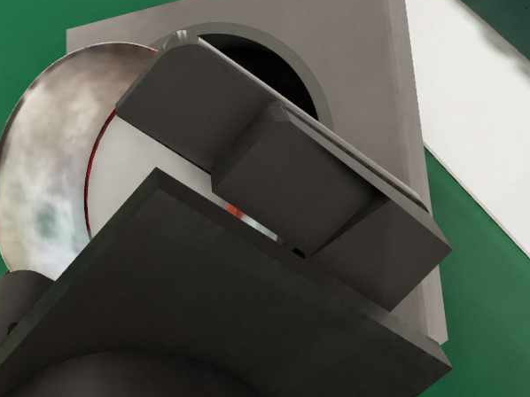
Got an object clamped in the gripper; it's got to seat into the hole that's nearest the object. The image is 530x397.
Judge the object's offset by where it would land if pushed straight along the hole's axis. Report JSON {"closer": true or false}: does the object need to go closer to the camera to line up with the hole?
{"closer": true}
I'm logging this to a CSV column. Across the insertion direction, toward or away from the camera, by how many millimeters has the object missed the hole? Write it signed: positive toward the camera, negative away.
-3
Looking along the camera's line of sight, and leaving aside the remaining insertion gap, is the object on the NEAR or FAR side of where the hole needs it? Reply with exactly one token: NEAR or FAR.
FAR
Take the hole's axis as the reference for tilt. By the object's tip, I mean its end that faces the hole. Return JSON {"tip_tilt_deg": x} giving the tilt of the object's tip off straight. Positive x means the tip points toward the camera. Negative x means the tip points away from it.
{"tip_tilt_deg": 7}
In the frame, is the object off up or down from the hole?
down
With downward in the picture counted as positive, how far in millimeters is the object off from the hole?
+15 mm
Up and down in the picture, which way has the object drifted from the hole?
Down
